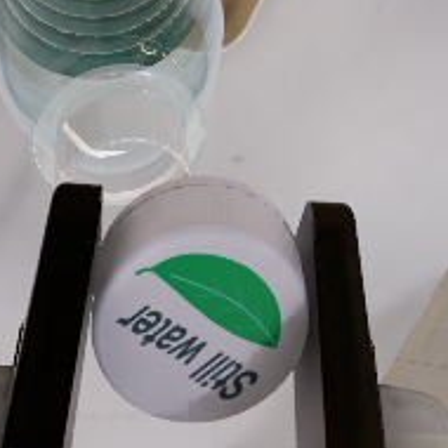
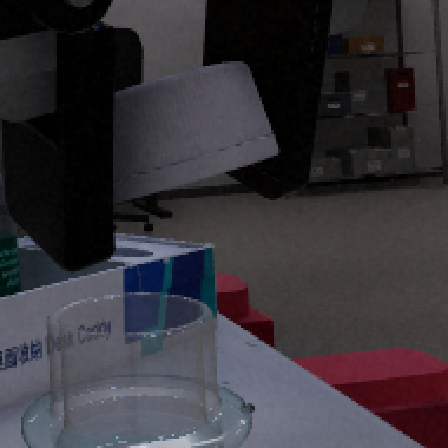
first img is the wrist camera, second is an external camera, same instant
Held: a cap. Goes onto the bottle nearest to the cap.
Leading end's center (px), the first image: (198, 268)
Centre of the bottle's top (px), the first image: (126, 194)
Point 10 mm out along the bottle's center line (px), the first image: (130, 233)
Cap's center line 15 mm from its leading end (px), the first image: (201, 328)
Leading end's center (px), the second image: (178, 182)
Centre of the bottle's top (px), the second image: (129, 312)
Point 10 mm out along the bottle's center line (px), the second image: (125, 246)
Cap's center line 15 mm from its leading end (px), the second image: (151, 91)
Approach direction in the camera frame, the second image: [0.06, 1.00, -0.01]
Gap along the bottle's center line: 0.0188 m
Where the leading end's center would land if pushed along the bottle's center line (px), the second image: (185, 300)
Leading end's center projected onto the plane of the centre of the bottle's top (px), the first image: (182, 193)
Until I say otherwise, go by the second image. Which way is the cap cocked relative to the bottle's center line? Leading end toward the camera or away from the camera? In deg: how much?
Toward, 5°
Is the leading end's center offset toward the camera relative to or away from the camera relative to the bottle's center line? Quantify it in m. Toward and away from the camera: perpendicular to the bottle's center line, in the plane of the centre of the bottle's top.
Away, 0.0056 m
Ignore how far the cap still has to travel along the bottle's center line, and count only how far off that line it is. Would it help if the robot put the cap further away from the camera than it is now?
No
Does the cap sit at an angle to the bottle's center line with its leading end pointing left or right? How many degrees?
Right, 13°
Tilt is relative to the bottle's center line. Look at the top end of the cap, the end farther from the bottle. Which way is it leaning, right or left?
Left
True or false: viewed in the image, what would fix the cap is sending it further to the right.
False
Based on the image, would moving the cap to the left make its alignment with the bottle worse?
No
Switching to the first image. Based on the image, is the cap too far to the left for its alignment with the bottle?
No
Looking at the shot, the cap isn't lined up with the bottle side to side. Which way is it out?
Right
